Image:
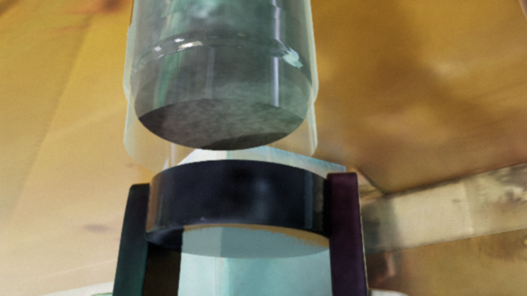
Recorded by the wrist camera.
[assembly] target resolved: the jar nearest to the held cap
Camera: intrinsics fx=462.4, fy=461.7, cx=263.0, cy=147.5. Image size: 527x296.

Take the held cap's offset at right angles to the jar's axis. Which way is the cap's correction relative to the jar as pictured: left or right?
Left

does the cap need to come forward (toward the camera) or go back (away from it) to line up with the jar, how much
forward, 20.3 mm

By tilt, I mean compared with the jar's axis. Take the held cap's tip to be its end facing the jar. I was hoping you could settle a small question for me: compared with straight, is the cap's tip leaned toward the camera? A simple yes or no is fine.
Yes

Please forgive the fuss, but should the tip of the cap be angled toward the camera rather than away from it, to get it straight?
No

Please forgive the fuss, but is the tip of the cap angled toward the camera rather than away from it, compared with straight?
Yes

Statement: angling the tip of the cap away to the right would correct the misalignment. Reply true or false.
false
